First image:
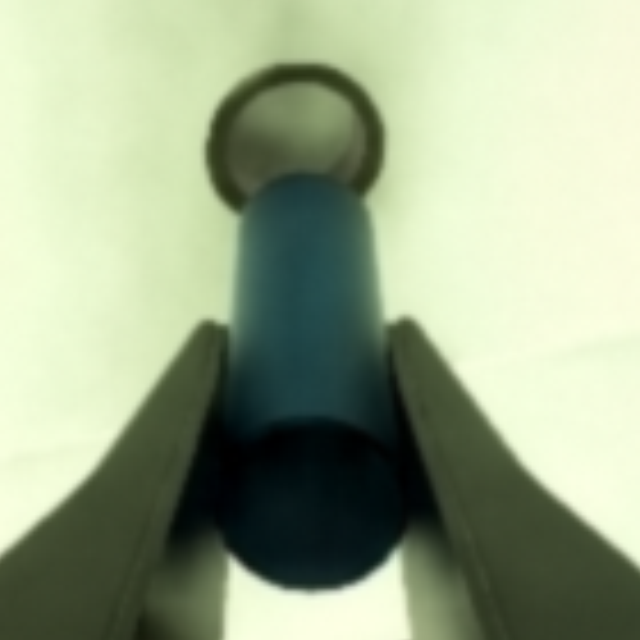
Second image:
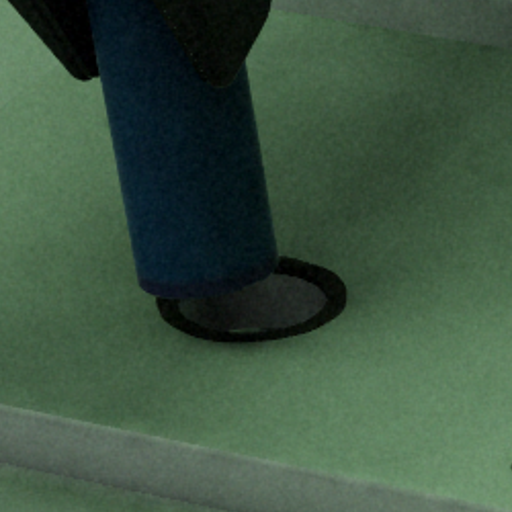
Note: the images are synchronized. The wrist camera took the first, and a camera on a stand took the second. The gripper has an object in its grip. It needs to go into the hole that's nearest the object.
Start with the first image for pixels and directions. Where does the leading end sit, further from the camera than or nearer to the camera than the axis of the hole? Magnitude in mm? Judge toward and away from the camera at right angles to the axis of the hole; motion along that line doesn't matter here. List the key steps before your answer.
The first image: leading end at x=305, y=234, hole at x=296, y=149
The second image: leading end at x=209, y=275, hole at x=252, y=298
Let g be the gap along the axis, d the offset away from the first image's camera, and s the offset to the right in the first image
s ≈ -2.4 mm
In the first image it looks 9.5 mm out along the axis: 0.43 g + 0.9 d + 0.02 s = 9.5
In the second image it looks 2.9 mm out along the axis: 0.89 g - 0.42 d - 0.14 s = 2.9
Solving: g = 6.4 mm, d = 7.5 mm
So: further, 7.5 mm
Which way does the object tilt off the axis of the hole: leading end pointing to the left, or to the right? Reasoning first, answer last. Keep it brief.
Leading end at x=305, y=234
30 mm back along its center line: x=308, y=377
If it were straight, that would be at x=356, y=384
The difference has a component of 43.9 px to the left
At about 10.53 px/mm, that's 43.9 / 10.53 = 4.2 mm
Its back end leans asin(4.2 / 30) = 8° that way, so its leading end points to the right
So: right
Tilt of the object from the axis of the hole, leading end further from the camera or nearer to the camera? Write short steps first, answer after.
Leading end at x=305, y=234
30 mm back along its center line: x=308, y=377
If it were straight, that would be at x=356, y=384
The difference has a component of 20.8 px nearer to the camera
At about 9.3 px/mm, that's 20.8 / 9.3 = 2.2 mm
Its back end leans asin(2.2 / 30) = 4° that way, so its leading end points further from the camera
So: further
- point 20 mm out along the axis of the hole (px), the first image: x=326, y=227
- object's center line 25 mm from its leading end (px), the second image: x=171, y=63
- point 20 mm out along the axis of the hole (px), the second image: x=243, y=139
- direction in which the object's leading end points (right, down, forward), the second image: [0.13, 0.91, 0.40]
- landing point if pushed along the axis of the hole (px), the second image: x=212, y=325
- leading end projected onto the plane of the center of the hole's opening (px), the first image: x=297, y=209
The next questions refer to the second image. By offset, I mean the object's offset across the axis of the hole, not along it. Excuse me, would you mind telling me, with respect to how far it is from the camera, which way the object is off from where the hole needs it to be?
Too near the camera
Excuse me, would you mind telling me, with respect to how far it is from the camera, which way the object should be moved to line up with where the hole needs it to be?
Farther from the camera
